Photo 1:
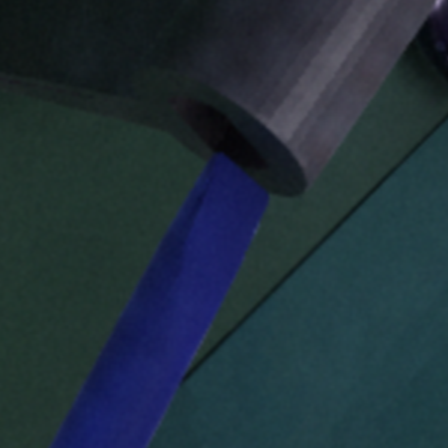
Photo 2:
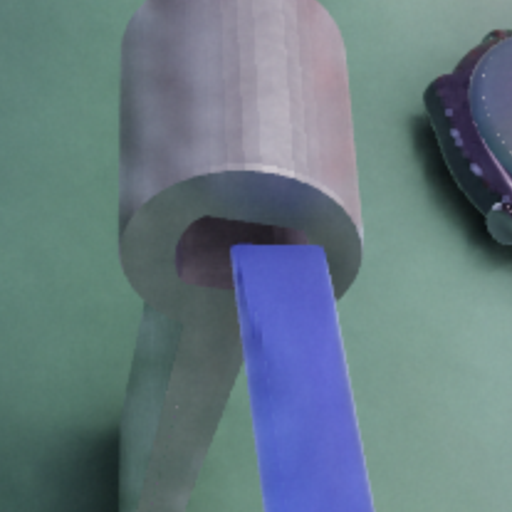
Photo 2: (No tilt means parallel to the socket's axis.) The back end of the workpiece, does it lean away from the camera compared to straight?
No

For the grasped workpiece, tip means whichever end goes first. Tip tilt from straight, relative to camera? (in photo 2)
7.6° away from the camera.

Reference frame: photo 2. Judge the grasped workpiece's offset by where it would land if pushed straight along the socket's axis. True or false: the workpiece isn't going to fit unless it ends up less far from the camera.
False

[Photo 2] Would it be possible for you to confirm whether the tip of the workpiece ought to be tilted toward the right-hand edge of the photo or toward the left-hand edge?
It ought to be tilted toward the right-hand edge.

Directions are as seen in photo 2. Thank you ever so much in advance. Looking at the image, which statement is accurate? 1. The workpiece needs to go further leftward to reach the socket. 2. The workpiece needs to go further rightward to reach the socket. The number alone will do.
1
